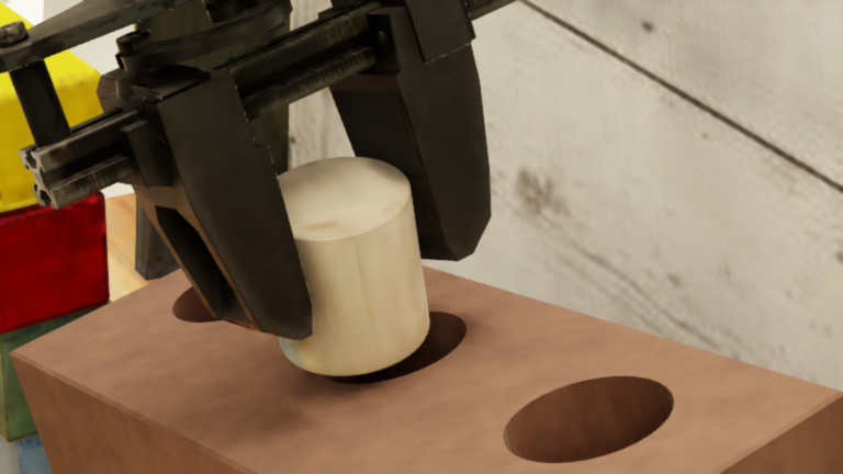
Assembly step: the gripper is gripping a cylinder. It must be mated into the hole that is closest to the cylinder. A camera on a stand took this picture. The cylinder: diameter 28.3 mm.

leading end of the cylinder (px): [355, 332]
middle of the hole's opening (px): [391, 346]
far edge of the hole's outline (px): [383, 318]
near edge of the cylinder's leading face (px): [365, 375]
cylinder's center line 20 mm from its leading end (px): [340, 243]
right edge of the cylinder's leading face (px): [428, 317]
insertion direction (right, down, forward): [0.26, 0.90, 0.35]
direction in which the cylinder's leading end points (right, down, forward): [0.12, 0.84, 0.53]
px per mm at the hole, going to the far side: 2.1
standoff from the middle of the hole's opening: 6 mm
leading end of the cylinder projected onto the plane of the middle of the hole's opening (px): [363, 360]
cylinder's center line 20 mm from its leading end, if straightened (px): [326, 236]
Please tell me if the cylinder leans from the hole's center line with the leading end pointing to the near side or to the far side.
far side
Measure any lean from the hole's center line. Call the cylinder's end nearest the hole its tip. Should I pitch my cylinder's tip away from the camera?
No.
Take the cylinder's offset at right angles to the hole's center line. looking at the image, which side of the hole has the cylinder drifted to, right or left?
left
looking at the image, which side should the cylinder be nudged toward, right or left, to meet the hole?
right
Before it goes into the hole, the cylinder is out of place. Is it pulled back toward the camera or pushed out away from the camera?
Pulled back
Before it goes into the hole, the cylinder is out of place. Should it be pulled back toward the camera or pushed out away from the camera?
Pushed out
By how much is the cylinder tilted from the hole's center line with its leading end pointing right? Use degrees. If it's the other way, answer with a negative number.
-6.2
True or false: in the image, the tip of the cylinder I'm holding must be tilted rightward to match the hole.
True
